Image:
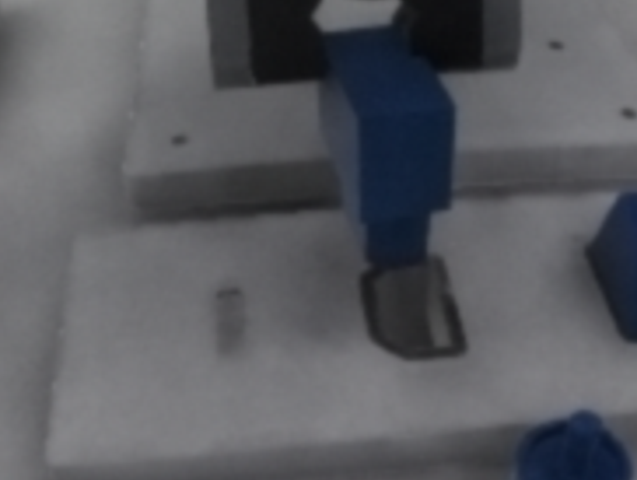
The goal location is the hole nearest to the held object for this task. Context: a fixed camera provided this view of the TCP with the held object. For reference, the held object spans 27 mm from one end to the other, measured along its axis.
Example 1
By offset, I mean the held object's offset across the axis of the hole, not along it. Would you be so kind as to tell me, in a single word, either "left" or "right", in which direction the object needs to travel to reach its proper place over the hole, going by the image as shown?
right
